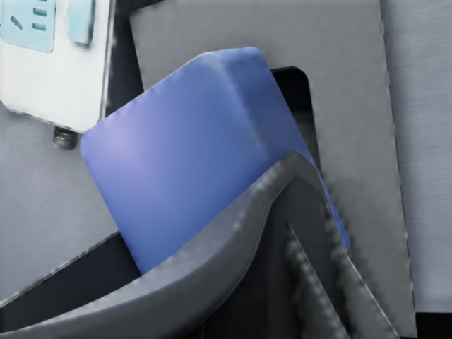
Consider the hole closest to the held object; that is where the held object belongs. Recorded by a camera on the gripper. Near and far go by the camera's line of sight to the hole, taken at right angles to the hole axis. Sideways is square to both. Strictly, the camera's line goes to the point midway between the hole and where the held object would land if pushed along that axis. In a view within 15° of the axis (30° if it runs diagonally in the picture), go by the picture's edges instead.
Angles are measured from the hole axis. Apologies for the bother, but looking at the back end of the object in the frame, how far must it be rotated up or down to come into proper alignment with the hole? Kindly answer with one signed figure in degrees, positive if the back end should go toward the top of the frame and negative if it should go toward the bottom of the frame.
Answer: +1.6°

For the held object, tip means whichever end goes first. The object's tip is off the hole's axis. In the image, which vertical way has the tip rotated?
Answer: Up

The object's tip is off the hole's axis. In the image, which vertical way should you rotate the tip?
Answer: Down

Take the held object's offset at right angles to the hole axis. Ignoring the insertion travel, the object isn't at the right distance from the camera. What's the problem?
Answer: It's too close to the camera.

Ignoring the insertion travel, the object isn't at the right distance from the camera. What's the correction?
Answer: Move it farther from the camera.

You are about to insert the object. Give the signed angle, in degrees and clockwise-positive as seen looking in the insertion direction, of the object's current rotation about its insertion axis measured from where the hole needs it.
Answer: -16.0°

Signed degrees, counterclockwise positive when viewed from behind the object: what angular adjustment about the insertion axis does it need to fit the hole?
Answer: -16.0

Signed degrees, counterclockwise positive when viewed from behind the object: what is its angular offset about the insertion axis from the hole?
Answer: +16.0

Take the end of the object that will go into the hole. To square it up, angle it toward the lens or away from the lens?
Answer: Away from the lens
